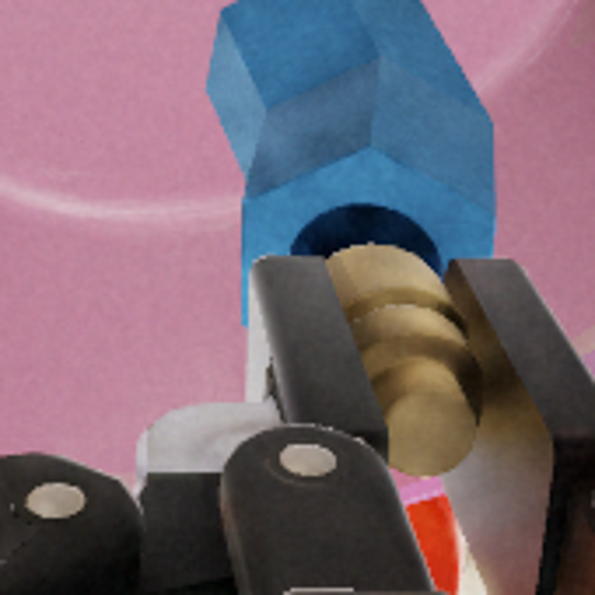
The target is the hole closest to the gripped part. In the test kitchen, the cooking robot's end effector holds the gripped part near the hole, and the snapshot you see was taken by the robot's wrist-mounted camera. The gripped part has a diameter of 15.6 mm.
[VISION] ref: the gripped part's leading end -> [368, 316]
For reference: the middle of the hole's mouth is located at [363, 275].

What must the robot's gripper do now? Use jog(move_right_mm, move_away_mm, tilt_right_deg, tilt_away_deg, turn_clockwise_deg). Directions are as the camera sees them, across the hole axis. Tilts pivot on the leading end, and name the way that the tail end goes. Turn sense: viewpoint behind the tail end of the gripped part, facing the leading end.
jog(-0.9, 3.0, -14, 6, 0)

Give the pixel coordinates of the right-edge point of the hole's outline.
[444, 284]

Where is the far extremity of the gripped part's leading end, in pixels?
[361, 388]

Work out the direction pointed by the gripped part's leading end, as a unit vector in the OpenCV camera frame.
[-0.01, -0.31, 0.95]

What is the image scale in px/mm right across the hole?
9.7

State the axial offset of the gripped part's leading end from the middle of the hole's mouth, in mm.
14.3 mm

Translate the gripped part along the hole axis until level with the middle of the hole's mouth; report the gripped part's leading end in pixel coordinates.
[375, 250]

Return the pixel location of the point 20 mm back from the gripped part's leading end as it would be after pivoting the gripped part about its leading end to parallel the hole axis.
[356, 427]
